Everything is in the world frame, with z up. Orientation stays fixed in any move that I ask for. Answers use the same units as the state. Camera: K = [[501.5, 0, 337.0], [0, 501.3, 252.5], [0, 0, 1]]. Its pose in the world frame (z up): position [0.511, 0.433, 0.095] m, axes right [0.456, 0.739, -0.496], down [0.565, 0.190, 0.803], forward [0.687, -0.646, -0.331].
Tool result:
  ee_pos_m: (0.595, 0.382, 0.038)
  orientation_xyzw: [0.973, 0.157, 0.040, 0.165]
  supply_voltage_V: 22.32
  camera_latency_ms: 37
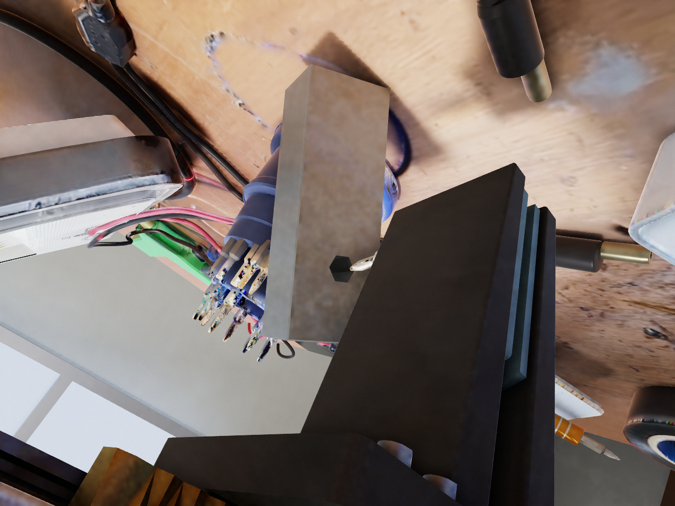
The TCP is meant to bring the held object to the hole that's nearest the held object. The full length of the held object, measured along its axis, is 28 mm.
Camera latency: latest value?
37 ms
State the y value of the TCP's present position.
0.382
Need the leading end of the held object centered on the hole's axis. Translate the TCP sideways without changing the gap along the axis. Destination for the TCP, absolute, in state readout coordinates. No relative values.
(0.594, 0.382, 0.038)
